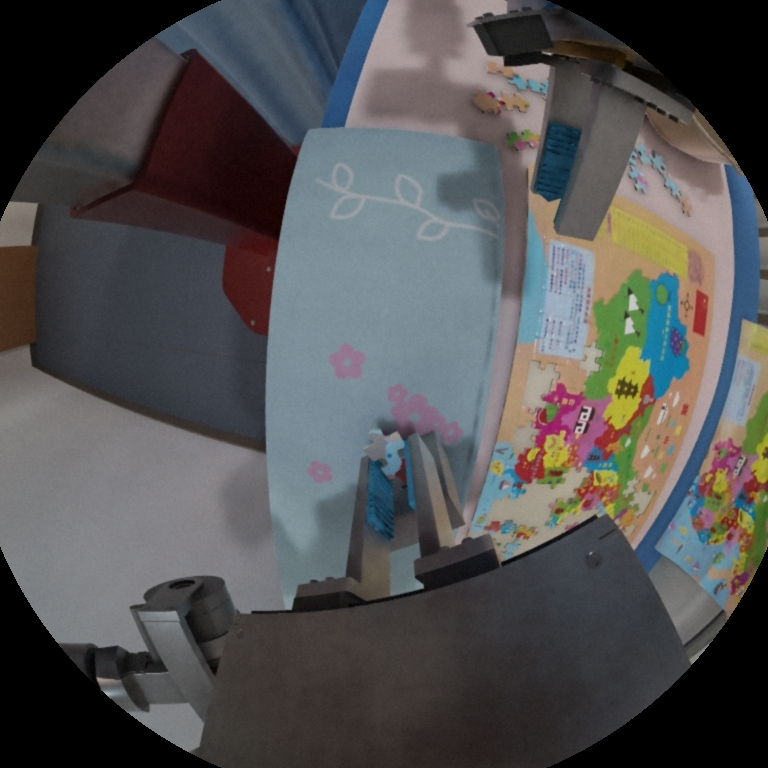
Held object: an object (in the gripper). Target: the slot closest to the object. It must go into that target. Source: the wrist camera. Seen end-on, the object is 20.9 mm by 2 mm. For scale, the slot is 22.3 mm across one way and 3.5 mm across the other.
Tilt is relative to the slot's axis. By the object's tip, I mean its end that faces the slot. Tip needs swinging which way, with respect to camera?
Toward the camera.

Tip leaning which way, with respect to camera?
Away from the camera.

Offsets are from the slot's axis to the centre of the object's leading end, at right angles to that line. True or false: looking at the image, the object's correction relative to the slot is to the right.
True

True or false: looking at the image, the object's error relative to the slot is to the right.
False

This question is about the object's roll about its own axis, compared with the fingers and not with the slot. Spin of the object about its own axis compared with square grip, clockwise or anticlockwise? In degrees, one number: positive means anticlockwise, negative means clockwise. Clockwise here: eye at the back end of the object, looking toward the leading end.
1.8

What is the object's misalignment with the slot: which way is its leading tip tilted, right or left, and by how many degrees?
Right, 3.5 degrees

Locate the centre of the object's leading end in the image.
[409, 481]

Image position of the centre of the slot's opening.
[417, 481]

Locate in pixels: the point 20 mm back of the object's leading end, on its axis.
[393, 458]

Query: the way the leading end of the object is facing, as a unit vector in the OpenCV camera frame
[0.51, 0.79, 0.34]

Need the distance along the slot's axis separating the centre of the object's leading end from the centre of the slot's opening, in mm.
4.6 mm

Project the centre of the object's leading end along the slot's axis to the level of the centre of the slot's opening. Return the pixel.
[413, 486]
